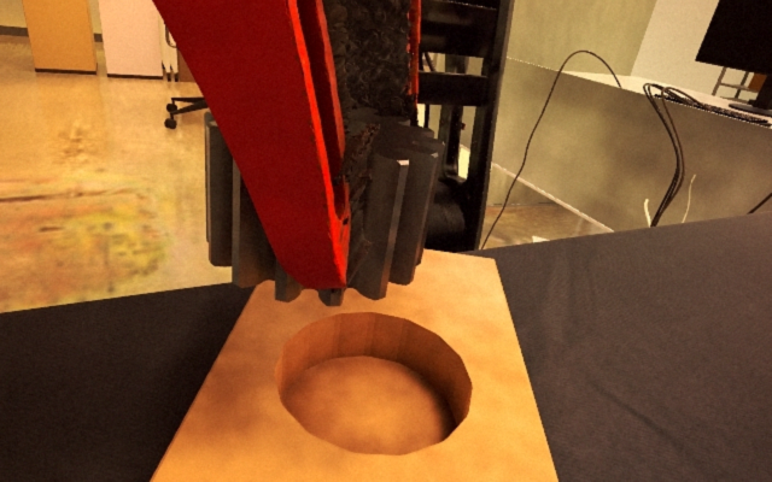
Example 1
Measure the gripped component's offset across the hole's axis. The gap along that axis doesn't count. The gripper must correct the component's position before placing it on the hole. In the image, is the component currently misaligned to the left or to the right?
To the left
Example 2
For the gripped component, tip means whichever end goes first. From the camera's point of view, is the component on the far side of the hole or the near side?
The far side
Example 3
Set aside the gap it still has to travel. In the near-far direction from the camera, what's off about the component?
It's too far from the camera.
